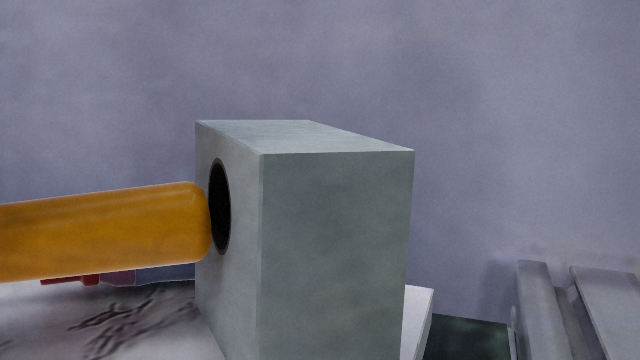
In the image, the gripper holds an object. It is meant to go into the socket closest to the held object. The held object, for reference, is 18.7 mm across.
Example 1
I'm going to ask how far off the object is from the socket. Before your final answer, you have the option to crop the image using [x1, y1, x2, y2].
[0, 30, 330, 360]
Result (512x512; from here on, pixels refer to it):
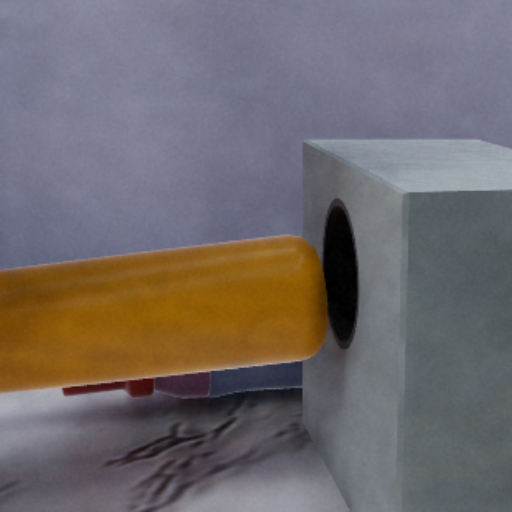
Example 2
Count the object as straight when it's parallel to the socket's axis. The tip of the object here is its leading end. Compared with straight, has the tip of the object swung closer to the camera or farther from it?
closer
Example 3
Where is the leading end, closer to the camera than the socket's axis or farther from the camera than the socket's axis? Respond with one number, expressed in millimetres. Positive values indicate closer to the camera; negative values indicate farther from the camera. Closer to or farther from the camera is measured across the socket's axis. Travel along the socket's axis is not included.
-2
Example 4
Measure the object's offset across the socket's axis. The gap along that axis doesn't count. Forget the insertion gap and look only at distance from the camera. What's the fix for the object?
Move it toward the camera.
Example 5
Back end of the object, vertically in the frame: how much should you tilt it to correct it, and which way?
3°, up
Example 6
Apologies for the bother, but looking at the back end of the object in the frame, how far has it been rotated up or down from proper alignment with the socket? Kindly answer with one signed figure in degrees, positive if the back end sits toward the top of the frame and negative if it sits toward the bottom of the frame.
-3°
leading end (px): (320, 294)
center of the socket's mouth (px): (339, 273)
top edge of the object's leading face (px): (314, 238)
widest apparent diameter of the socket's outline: 136 px
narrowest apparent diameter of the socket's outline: 32 px
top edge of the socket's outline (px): (335, 205)
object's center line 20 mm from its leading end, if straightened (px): (178, 304)
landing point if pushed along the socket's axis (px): (337, 293)
